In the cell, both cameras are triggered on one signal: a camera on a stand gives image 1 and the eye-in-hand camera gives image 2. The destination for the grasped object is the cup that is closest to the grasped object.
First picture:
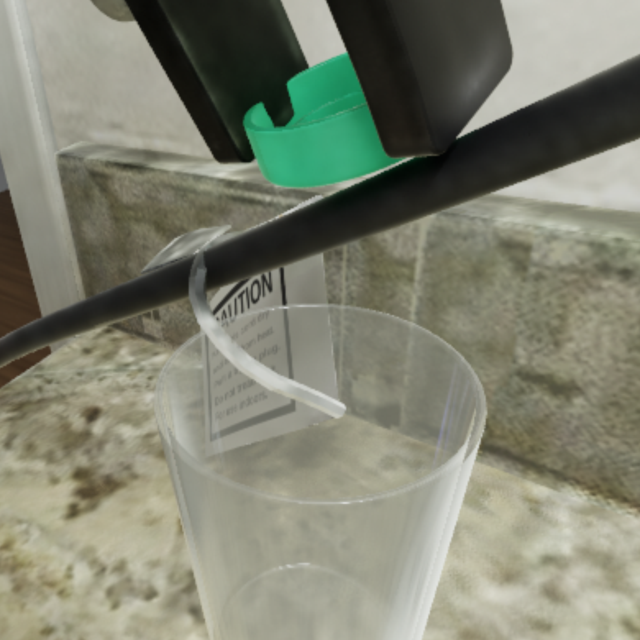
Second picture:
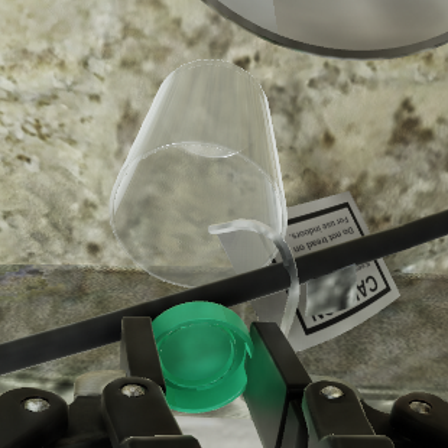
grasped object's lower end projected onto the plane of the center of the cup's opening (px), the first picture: [347, 332]
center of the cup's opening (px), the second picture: [197, 221]
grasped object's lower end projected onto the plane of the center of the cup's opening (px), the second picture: [206, 266]
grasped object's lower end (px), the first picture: [356, 140]
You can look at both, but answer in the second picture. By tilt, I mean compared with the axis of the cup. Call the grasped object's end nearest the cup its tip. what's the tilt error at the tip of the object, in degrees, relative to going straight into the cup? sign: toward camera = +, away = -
-13°
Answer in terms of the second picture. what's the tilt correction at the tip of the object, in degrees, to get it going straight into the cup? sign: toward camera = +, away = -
+13°
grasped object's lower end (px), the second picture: [195, 348]
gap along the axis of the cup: 35.2 mm
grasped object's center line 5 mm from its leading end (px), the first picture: [348, 109]
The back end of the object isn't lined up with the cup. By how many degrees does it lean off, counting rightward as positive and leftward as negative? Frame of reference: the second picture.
+12°
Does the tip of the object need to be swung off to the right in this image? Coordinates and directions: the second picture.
Yes.
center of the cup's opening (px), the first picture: [311, 383]
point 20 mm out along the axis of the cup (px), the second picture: [190, 263]
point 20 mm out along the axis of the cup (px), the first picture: [311, 277]
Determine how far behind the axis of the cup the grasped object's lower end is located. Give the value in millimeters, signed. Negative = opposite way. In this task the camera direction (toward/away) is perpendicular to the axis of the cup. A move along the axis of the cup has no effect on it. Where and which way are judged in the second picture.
+16.3
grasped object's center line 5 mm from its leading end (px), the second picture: [197, 358]
